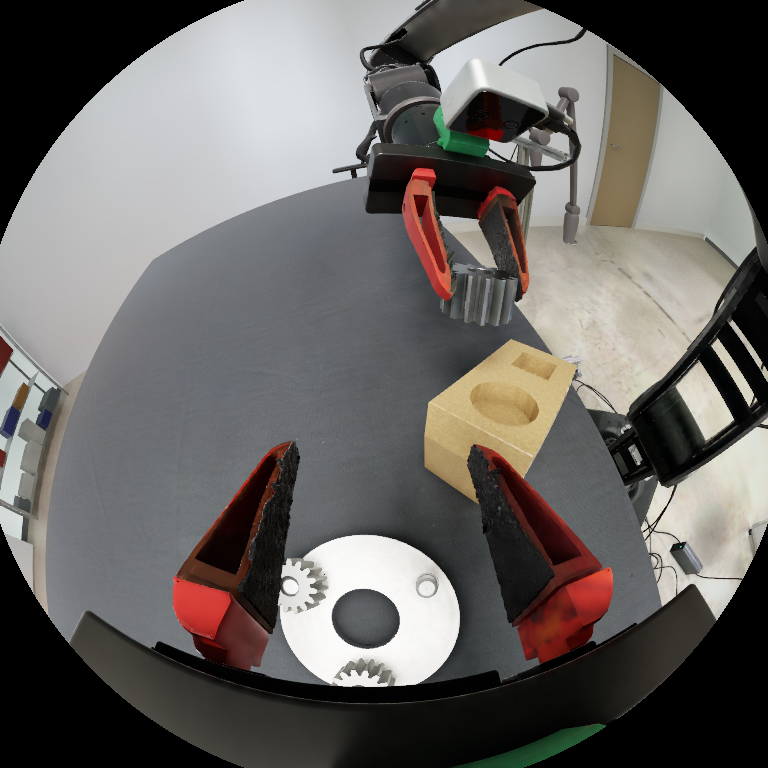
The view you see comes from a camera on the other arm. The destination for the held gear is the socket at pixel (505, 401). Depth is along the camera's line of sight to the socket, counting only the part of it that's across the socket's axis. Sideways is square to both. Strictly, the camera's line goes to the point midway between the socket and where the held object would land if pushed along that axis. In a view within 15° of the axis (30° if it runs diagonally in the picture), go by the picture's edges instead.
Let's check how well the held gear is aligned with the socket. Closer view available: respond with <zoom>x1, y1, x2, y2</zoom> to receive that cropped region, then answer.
<zoom>360, 200, 610, 450</zoom>
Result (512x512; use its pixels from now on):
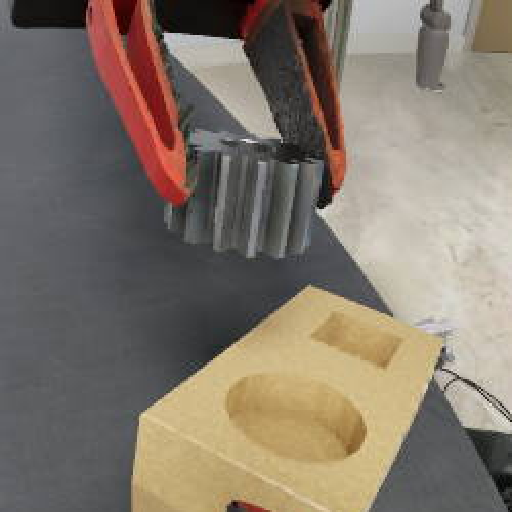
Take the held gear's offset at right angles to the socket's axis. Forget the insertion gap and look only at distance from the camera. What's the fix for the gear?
Move it toward the camera.
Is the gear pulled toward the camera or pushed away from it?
pushed
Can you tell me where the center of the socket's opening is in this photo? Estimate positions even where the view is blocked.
(297,413)
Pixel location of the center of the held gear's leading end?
(237,229)
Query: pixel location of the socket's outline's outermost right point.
(366,430)
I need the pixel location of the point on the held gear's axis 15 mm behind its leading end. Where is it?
(243,179)
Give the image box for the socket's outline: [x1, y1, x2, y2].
[225, 371, 366, 462]
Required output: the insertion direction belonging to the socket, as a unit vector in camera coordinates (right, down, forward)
[0.00, 0.83, 0.55]
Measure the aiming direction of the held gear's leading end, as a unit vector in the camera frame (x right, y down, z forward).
[0.01, 0.82, 0.57]
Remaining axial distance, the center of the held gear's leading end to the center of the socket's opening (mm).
45 mm
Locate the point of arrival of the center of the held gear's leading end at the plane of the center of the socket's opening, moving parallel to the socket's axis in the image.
(216,362)
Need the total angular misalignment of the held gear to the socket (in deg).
1
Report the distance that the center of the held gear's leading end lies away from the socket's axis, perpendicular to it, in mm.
33
